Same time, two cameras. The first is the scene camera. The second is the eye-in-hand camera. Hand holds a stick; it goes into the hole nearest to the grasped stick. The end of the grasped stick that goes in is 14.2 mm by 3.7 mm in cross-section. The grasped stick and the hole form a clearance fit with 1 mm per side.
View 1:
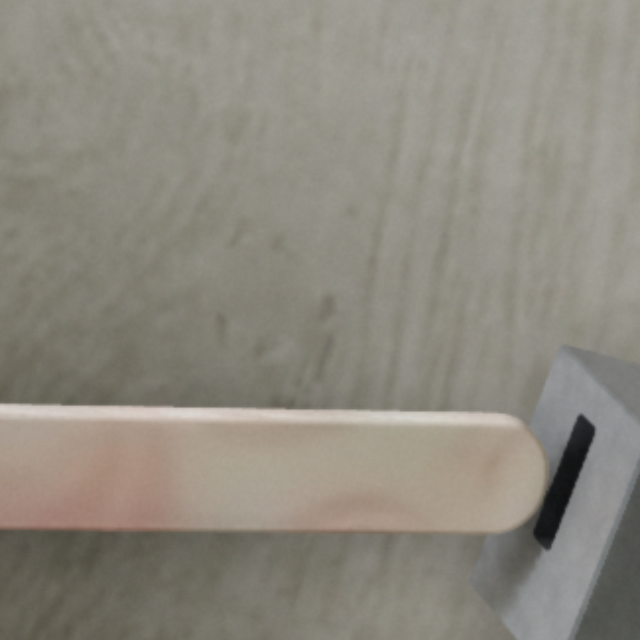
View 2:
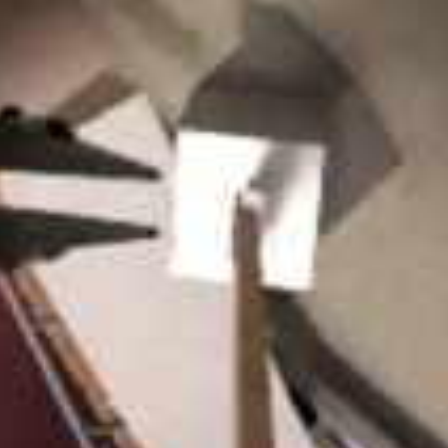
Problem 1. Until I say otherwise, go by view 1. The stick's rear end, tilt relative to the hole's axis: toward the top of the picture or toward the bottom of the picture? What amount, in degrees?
Down, 12 deg
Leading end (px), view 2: x=245, y=236
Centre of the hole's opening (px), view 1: x=564, y=482
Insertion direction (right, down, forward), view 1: [0.89, 0.20, 0.41]
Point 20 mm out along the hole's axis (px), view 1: x=414, y=446
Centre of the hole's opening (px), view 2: x=247, y=228
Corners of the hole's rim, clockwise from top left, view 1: x=579, y=411, x=597, y=429, x=548, y=553, x=531, y=534
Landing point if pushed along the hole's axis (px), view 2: x=246, y=230
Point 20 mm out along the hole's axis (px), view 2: x=234, y=277
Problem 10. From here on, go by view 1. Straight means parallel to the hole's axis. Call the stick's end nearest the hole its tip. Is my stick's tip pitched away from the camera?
No.
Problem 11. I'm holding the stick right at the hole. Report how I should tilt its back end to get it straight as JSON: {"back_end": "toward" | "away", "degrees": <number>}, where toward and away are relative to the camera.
{"back_end": "toward", "degrees": 10}
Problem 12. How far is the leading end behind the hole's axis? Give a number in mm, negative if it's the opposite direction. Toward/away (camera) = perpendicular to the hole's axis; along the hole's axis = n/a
-0.1
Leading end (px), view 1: x=545, y=474
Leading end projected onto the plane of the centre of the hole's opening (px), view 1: x=565, y=479
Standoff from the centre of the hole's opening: 2.7 mm
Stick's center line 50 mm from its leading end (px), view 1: x=126, y=469
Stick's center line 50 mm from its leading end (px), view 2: x=247, y=308
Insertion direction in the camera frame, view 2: [0.07, -0.41, 0.91]
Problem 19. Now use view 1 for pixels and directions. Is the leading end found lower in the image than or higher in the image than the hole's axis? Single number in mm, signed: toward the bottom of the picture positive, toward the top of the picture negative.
-0.4
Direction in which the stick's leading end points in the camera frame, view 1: [0.97, 0.01, 0.24]
